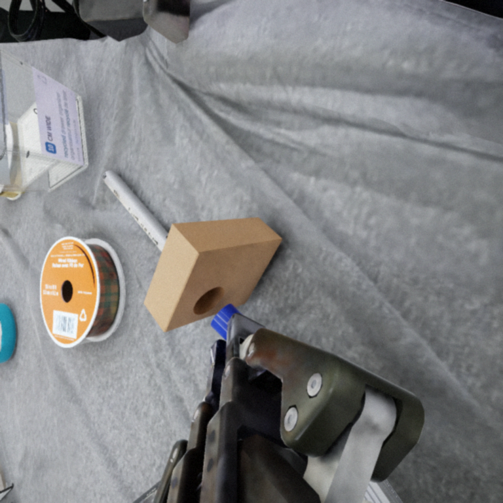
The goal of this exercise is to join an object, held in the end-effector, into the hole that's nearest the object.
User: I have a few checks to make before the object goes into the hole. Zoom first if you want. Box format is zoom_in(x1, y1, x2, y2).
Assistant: zoom_in(150, 260, 250, 360)
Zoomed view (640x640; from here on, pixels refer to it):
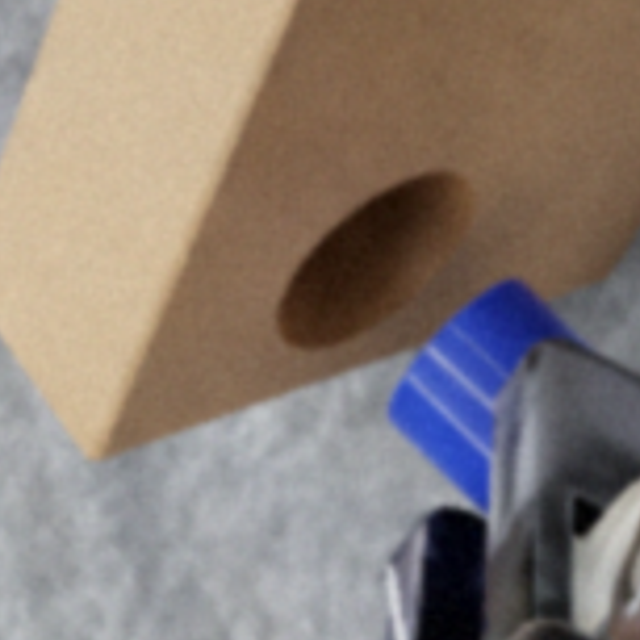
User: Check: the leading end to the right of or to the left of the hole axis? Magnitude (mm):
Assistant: right, 0.2 mm
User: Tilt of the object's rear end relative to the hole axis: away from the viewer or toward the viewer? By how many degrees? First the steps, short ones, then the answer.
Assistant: If it were straight, the object would be seen about 67° from end-on
It's seen about 76° from end-on
Its rear end leans 76 - 67 = 9° away from the viewer, so its leading end points toward the viewer
Final answer: away, 9°
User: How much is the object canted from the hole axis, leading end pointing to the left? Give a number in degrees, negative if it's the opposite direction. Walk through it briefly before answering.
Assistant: Leading end at (455, 349)
10 mm back along its center line: (535, 426)
If it were straight, that would be at (523, 431)
The difference has a component of 12.2 px to the right
At about 11.71 px/mm, that's 12.2 / 11.71 = 1.0 mm
Its rear end leans asin(1.0 / 10) = 6° that way, so its leading end points to the left
Final answer: 6
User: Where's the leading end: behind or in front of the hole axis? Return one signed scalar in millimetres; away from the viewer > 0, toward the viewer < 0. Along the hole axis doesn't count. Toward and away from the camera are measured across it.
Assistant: 7.4
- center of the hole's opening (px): (378, 261)
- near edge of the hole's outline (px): (343, 219)
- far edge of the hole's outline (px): (410, 299)
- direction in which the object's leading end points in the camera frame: [-0.73, -0.61, 0.30]
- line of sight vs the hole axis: 64°
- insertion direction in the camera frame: [-0.64, -0.62, 0.46]
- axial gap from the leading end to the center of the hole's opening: 7.8 mm
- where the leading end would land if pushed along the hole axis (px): (403, 287)
